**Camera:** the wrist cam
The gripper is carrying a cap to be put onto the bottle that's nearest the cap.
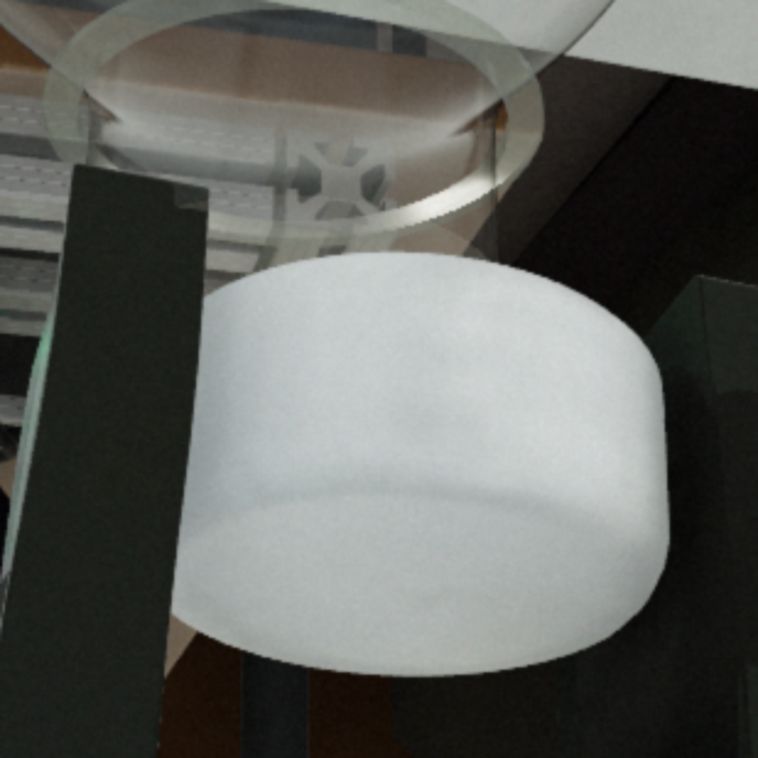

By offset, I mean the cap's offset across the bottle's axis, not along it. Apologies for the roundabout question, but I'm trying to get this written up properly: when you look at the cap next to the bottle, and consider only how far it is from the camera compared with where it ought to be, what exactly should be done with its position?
Move it closer to the camera

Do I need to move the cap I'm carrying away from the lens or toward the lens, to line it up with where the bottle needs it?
I need to move it toward the lens.

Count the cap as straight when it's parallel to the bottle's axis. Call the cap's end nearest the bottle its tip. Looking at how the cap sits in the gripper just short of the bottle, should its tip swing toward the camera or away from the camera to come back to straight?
Its tip should swing 8° toward the camera.

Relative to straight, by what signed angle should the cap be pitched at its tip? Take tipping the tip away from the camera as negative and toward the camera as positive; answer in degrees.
+8°

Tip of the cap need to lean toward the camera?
Yes

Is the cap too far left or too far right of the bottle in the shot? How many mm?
Right, 6.0 mm

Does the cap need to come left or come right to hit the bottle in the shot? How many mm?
Left, 6.0 mm

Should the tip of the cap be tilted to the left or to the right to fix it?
The tip should be tilted to the left.

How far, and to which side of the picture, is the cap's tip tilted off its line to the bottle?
2° to the right

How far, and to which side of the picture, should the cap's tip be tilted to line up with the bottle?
2° to the left
